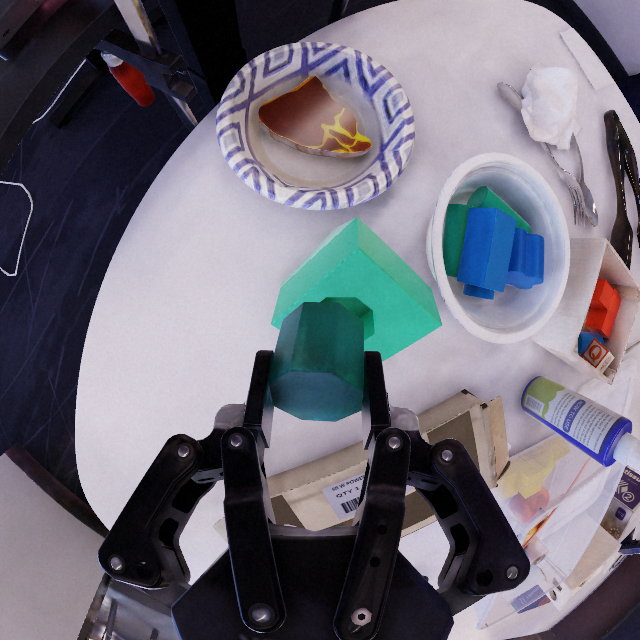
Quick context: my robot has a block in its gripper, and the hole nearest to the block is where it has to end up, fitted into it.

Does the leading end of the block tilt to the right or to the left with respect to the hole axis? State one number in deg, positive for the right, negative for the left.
1
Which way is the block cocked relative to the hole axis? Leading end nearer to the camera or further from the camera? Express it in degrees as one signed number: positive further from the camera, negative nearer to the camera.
-1
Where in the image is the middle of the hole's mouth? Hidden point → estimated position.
(341, 323)
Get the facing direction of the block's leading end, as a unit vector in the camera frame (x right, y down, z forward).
[0.10, -0.69, 0.72]
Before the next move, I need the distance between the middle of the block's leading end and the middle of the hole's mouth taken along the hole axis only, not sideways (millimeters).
27 mm
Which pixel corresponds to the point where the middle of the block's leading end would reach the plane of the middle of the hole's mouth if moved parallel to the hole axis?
(326, 296)
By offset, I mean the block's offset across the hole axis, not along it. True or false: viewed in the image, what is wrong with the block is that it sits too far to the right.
False
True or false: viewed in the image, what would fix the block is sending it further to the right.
True
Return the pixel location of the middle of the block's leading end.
(323, 331)
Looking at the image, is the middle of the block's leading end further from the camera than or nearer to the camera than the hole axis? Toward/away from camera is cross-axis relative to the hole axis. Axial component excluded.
nearer
